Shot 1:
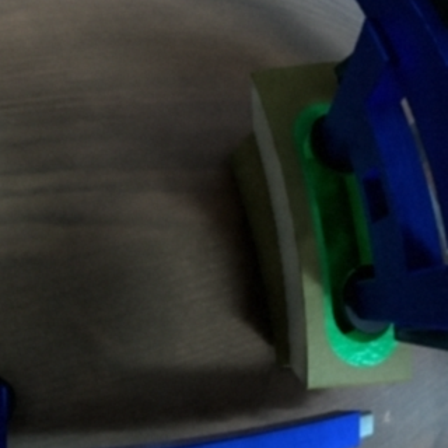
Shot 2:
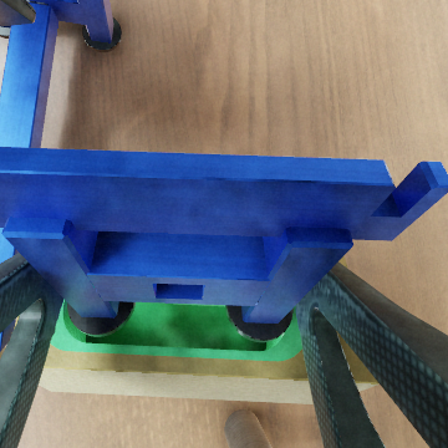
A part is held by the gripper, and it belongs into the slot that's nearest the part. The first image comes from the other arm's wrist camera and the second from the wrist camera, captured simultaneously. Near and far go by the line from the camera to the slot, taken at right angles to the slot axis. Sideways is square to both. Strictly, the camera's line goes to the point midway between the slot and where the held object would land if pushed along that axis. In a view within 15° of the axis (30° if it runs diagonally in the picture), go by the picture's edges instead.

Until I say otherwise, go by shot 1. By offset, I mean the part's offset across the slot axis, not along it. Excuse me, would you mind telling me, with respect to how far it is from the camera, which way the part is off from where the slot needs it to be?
Too far from the camera

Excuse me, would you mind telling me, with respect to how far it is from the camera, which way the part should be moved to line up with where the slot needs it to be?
Nearer the camera

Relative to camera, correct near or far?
Near

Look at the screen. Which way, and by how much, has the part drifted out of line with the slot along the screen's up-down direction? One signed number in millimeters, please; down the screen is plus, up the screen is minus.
-1.6 mm

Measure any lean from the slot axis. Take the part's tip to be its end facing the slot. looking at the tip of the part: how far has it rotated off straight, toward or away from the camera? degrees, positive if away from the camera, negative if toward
-3°

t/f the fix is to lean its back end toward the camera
true
